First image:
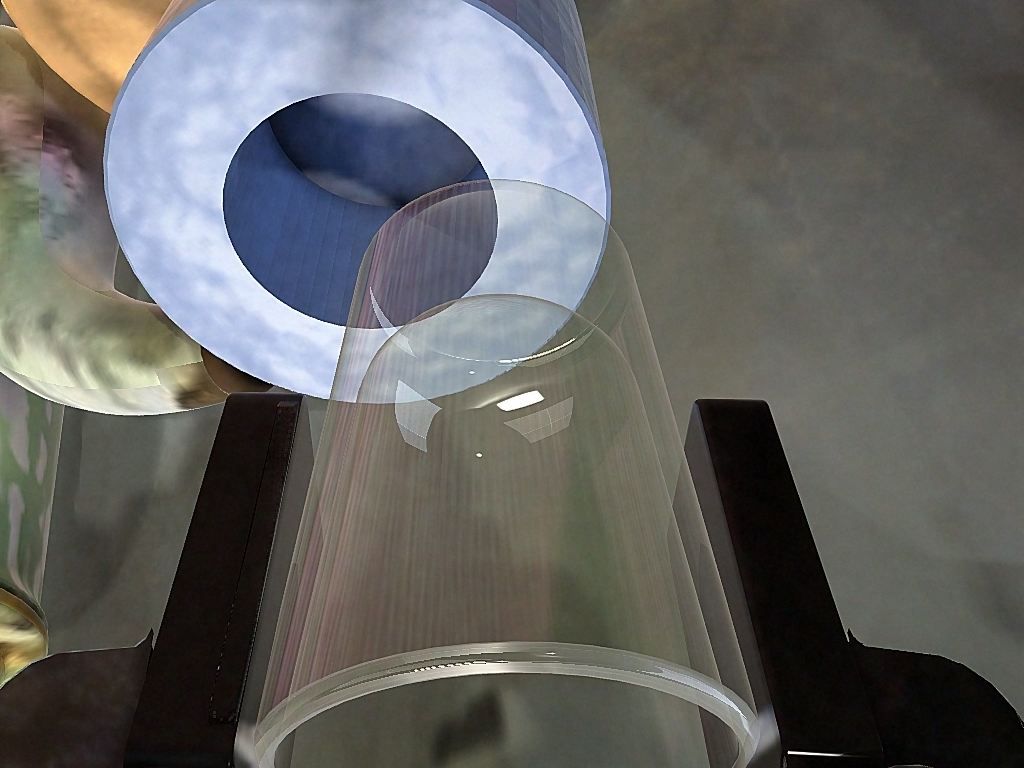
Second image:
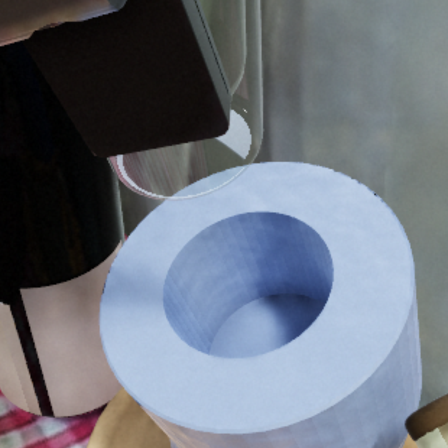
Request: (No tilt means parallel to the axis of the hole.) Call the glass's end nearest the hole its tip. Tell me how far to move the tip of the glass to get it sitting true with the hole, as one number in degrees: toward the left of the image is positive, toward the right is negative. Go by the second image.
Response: -7°
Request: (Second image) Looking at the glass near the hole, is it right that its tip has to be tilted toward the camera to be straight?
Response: Yes
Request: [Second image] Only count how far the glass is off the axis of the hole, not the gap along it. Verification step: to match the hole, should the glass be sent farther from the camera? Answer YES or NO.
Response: NO
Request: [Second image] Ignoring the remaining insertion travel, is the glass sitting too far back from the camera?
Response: Yes.
